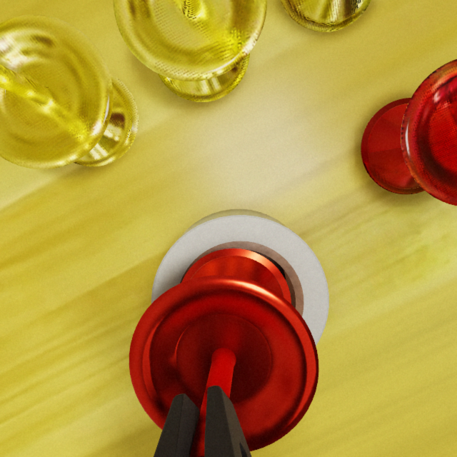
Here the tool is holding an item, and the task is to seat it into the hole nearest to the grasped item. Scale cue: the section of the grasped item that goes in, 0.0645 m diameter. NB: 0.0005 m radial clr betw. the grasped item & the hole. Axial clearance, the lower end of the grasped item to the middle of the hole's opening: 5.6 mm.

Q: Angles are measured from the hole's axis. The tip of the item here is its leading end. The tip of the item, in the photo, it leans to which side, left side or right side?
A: right
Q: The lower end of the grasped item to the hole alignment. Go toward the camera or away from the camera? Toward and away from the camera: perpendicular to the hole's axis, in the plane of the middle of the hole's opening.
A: Away
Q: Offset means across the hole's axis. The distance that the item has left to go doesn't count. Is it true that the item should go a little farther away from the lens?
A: Yes
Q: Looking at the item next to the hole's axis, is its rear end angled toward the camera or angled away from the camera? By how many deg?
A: Away, 1 deg
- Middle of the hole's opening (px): (240, 303)
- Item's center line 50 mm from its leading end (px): (227, 340)
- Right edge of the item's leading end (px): (290, 300)
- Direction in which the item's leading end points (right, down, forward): [0.08, -0.14, 0.99]
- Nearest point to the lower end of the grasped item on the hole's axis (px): (240, 307)
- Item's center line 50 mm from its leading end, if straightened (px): (235, 337)
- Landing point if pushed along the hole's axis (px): (234, 299)
